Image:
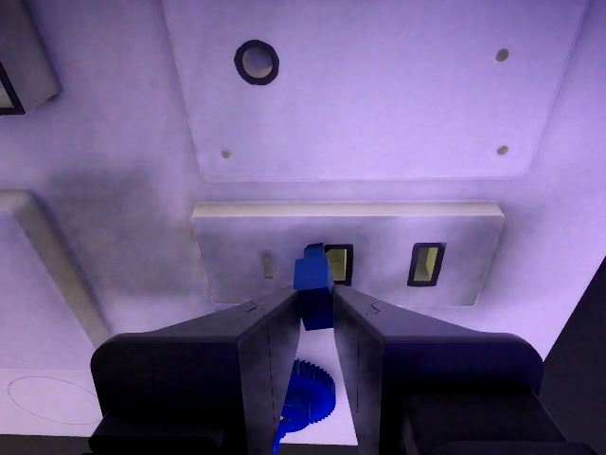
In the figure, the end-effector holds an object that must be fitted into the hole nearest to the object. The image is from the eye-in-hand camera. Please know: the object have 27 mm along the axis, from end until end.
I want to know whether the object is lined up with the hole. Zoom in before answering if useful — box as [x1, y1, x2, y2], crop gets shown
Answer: [250, 170, 400, 320]
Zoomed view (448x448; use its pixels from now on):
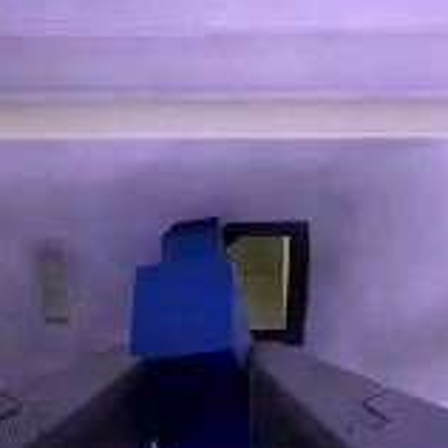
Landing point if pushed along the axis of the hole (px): (200, 262)
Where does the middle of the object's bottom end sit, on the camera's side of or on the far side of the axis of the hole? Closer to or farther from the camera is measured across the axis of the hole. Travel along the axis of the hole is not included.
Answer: Camera's side
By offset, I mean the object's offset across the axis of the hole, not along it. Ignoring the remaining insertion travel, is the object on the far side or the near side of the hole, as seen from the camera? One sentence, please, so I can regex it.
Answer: It is on the near side.
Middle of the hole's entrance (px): (251, 286)
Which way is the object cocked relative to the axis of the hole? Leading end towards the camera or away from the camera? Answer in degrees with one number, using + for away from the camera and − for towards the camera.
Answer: 2
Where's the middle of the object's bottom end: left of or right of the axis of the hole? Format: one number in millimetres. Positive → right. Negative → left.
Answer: -6.9
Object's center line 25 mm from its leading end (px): (198, 406)
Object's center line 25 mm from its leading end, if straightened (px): (196, 410)
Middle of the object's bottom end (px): (200, 267)
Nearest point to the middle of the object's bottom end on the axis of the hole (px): (251, 292)
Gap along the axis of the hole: 1.0 mm
